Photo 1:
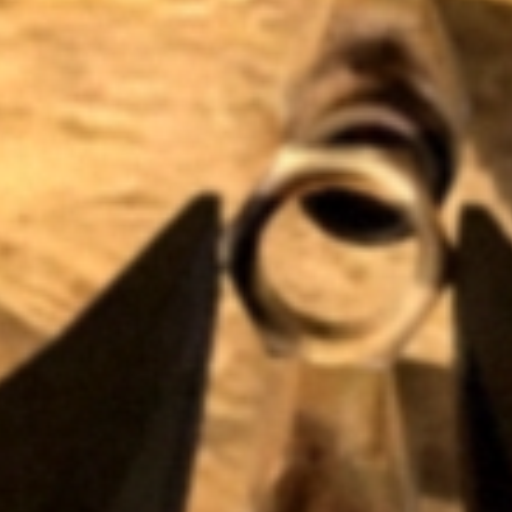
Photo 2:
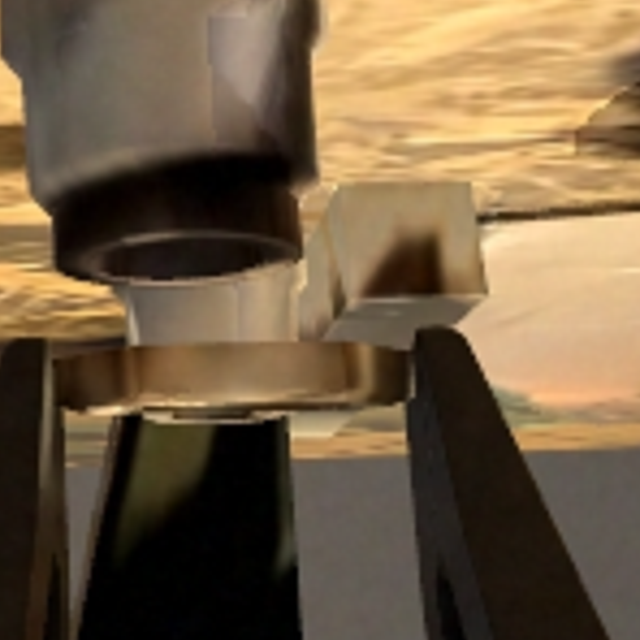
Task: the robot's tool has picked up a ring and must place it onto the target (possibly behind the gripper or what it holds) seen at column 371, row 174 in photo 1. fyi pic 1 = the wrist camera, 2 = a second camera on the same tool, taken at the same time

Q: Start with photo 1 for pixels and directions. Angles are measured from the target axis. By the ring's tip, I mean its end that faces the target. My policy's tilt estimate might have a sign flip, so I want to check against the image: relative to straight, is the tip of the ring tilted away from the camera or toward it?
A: The tip is tilted away from the camera.

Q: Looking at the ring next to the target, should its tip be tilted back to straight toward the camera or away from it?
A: Its tip should be tilted back toward the camera.

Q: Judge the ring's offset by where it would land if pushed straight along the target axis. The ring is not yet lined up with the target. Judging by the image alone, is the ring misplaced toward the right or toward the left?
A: Toward the left

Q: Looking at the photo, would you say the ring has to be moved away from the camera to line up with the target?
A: No

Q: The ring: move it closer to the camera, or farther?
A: Closer
